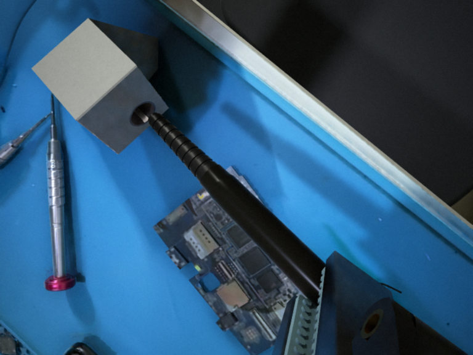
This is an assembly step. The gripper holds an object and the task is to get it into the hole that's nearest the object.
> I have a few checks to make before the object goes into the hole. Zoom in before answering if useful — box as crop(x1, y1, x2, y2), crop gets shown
crop(100, 70, 200, 170)
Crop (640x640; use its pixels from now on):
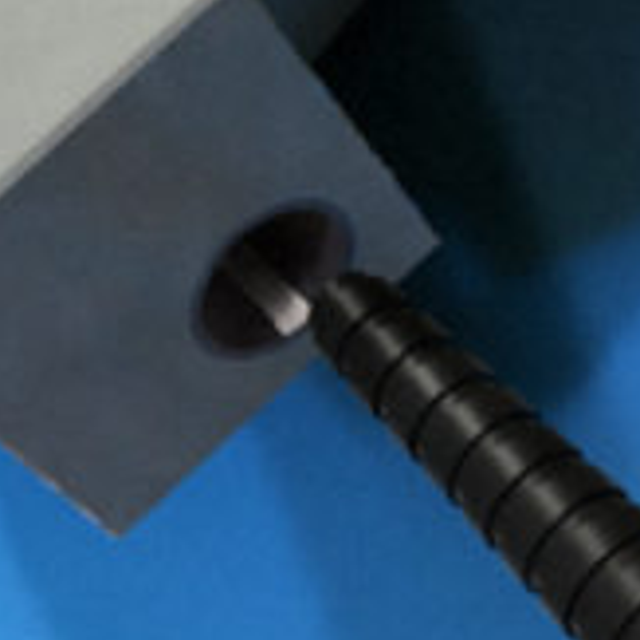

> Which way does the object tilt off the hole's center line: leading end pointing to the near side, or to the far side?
near side

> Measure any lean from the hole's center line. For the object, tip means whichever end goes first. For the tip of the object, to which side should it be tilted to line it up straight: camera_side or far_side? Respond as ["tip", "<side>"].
["tip", "far_side"]

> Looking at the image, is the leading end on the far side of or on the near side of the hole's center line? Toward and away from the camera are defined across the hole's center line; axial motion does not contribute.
near side

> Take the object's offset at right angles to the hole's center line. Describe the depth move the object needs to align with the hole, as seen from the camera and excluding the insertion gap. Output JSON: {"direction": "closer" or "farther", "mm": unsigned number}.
{"direction": "farther", "mm": 2.6}

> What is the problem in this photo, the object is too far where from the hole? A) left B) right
B

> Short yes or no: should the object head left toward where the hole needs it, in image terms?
Yes

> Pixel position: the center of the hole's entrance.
[273, 280]

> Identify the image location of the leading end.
[337, 300]

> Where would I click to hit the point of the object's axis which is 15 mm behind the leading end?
[485, 448]

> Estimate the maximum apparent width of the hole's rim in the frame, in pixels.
172 px

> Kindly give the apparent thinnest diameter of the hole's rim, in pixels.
106 px

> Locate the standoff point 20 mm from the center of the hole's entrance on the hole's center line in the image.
[454, 468]

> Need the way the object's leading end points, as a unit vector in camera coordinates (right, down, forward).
[-0.68, -0.66, 0.33]

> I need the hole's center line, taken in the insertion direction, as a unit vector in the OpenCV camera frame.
[-0.65, -0.65, 0.39]

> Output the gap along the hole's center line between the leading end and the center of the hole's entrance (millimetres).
6.5 mm

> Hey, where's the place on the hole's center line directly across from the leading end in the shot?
[330, 339]

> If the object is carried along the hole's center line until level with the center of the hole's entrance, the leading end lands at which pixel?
[279, 241]
